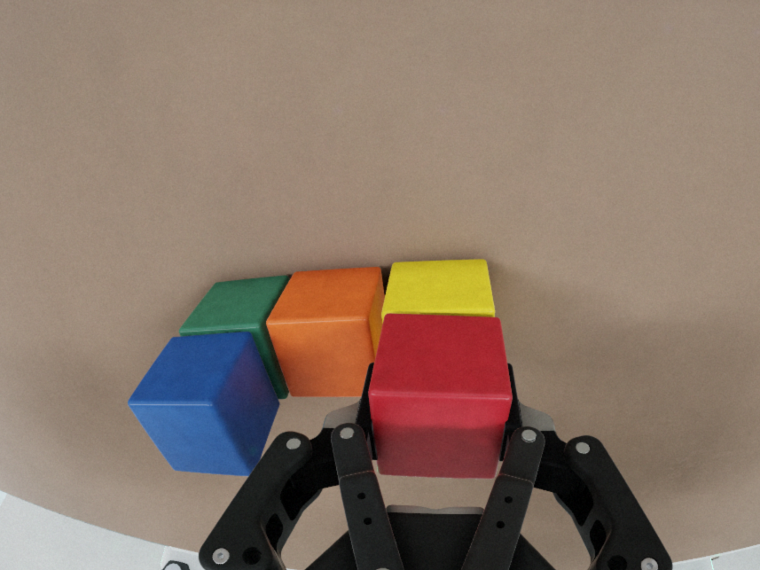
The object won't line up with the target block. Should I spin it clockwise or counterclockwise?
Spin it 4° counterclockwise.
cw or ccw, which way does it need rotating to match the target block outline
ccw
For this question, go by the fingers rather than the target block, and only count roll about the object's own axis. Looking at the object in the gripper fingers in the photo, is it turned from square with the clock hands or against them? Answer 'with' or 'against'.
with
